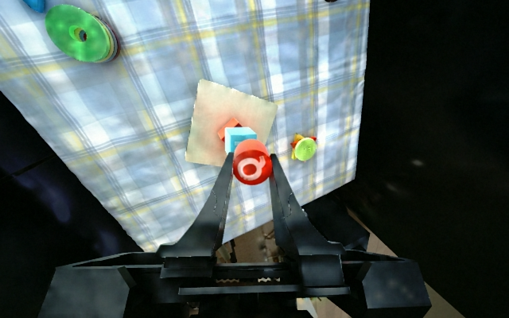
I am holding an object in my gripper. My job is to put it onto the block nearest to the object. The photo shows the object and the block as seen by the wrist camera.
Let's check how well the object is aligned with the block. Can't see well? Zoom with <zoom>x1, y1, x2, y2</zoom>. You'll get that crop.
<zoom>180, 100, 280, 200</zoom>
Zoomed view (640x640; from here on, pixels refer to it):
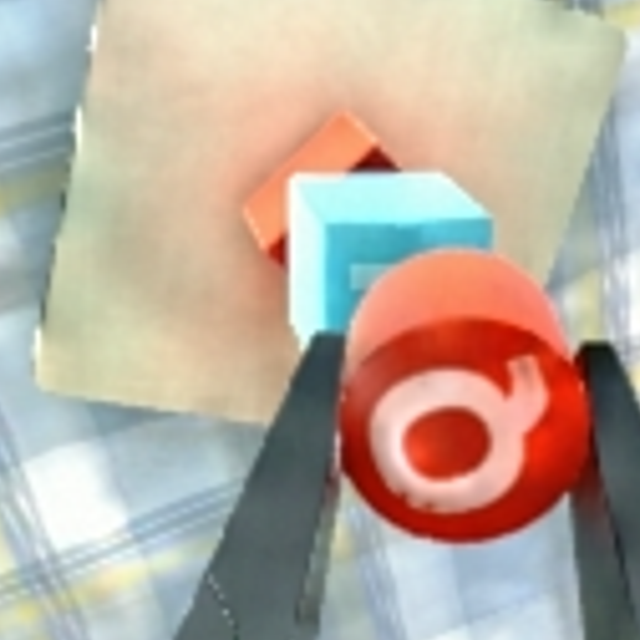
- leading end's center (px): (455,350)
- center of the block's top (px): (407,304)
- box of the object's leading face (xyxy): [349, 248, 560, 444]
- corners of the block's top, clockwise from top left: (321,221), (496,216), (484,378), (320,391)
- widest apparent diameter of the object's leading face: 212 px
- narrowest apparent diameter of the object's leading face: 196 px
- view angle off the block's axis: 26°
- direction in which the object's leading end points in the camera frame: [-0.06, -0.39, 0.92]
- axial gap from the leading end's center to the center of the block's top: 26.9 mm
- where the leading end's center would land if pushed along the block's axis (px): (406,287)
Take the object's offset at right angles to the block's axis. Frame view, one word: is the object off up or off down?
up
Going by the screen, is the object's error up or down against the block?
The error is up on the screen.
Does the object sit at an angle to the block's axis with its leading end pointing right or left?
right
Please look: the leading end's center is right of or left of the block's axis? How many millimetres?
0.2 mm left
